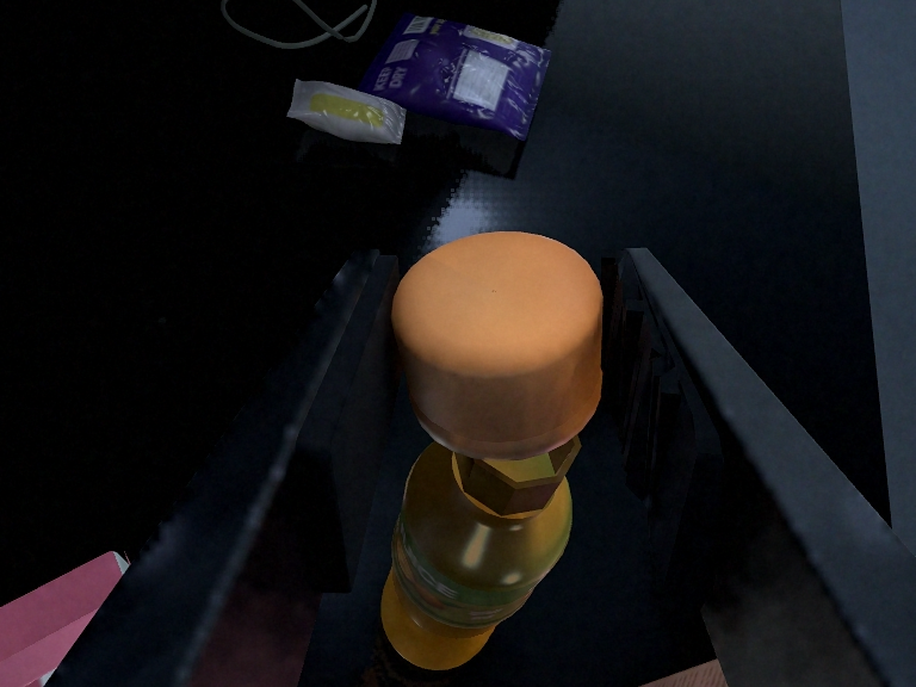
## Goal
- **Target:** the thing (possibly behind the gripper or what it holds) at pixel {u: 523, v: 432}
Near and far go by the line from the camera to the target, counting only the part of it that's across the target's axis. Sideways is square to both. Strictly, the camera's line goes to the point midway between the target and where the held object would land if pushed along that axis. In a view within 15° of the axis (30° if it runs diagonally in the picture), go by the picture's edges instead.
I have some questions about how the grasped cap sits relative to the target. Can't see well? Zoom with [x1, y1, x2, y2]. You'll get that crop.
[340, 200, 810, 670]
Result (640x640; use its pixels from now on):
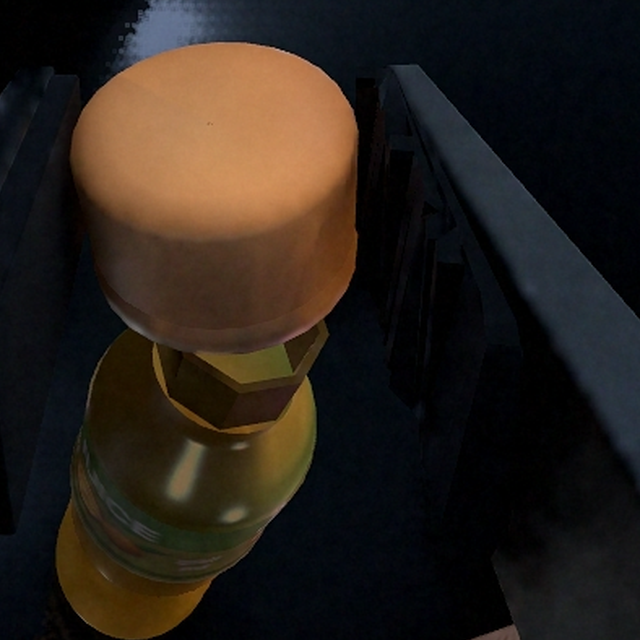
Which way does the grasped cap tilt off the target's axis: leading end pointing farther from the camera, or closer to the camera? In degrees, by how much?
Closer, 1 degree
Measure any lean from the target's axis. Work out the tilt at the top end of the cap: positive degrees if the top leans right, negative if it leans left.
-17°
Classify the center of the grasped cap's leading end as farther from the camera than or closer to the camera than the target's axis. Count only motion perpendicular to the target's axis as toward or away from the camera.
Closer
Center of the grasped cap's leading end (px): (223, 243)
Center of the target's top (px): (249, 316)
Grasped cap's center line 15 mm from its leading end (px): (212, 152)
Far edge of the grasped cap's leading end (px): (264, 156)
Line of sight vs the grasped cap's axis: 40 degrees
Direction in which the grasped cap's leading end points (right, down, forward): [0.13, 0.69, 0.72]
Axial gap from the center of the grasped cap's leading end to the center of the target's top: 31 mm
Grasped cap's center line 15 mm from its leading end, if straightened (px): (252, 166)
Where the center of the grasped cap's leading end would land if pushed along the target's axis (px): (180, 357)
